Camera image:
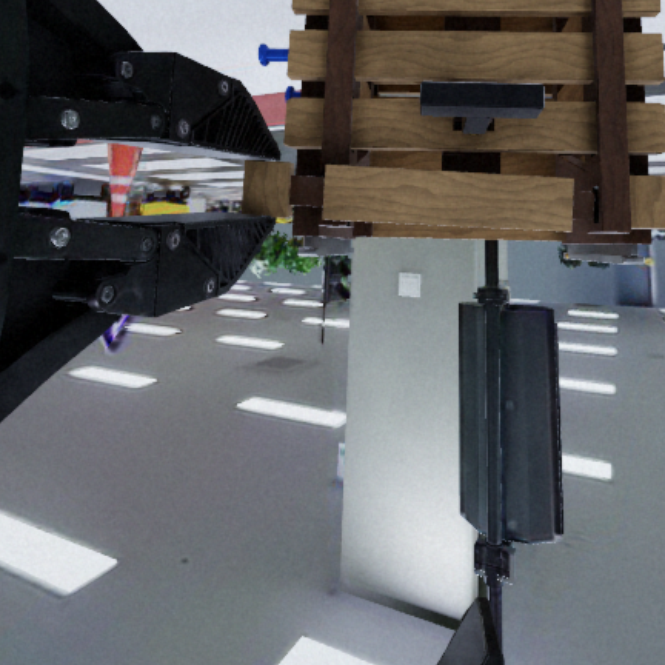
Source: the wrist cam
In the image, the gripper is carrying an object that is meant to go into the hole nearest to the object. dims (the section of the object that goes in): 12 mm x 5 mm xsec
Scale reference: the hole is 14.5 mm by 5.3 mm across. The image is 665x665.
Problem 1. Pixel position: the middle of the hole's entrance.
[595, 204]
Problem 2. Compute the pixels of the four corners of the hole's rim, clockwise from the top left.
[593, 188], [597, 186], [598, 221], [594, 222]
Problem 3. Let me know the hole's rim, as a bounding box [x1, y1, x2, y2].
[593, 186, 598, 222]
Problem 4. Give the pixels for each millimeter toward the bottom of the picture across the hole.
2.4
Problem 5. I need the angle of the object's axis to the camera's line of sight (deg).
66°
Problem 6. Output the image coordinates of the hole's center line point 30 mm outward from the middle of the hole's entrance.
[524, 203]
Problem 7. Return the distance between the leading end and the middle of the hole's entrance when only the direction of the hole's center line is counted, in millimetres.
2 mm
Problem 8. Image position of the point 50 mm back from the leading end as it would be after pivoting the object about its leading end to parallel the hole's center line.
[473, 203]
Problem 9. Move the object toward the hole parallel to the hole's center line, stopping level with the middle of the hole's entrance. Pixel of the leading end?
[597, 206]
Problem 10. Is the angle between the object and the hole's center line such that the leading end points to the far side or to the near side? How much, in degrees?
Far side, 6°
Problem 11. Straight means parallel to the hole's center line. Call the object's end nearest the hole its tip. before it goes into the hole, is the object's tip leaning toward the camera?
no
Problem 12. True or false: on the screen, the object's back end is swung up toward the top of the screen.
True
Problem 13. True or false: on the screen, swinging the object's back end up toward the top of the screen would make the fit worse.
True
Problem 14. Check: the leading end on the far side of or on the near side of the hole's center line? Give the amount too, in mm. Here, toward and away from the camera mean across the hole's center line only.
Near side, 3 mm
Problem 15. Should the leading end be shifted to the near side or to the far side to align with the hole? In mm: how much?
Far side, 3 mm
